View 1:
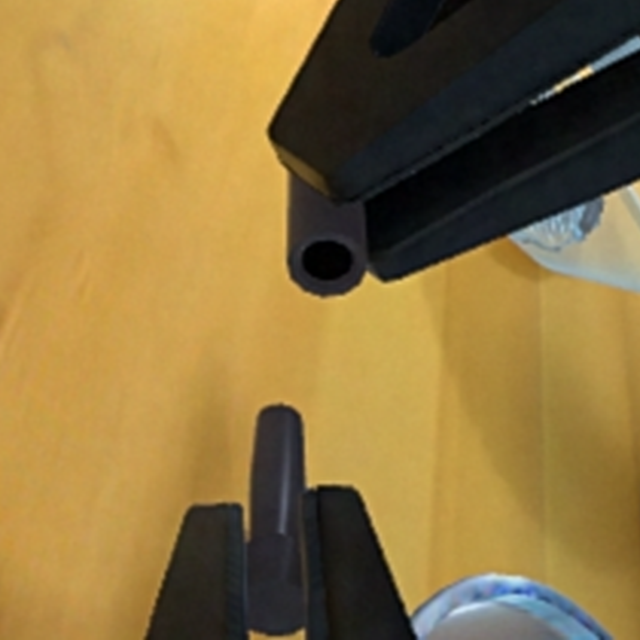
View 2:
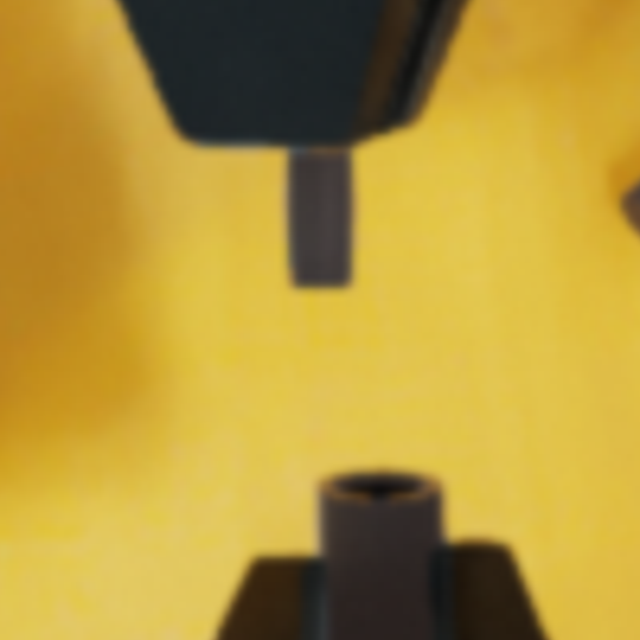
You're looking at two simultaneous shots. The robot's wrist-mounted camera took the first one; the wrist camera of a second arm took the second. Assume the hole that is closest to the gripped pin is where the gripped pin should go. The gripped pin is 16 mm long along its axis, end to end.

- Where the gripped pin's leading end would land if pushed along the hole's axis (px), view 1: (282, 314)
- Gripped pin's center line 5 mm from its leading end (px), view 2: (320, 214)
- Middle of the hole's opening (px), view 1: (326, 265)
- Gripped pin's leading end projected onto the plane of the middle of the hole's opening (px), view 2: (324, 460)
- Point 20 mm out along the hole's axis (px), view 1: (331, 448)
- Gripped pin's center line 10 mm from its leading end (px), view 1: (276, 530)
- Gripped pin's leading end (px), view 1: (279, 421)
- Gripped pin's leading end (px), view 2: (321, 285)
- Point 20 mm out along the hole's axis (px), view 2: (373, 180)

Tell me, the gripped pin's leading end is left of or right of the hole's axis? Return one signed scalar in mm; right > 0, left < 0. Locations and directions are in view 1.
-4.7

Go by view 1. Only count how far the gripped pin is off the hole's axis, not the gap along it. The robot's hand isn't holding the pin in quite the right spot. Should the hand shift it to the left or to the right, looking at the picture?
It should shift it to the right.
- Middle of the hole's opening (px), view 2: (379, 484)

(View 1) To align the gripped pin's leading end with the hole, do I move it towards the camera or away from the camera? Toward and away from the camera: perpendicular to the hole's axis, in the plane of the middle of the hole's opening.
Towards

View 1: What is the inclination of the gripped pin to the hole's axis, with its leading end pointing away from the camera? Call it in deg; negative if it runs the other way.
-0.2
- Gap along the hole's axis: 12.3 mm

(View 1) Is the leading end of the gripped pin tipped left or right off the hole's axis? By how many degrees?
0.1 degrees right

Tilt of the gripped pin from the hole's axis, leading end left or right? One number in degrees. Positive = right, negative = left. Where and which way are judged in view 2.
0.1

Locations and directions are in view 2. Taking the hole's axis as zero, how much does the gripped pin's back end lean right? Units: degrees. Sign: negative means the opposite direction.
-0.1
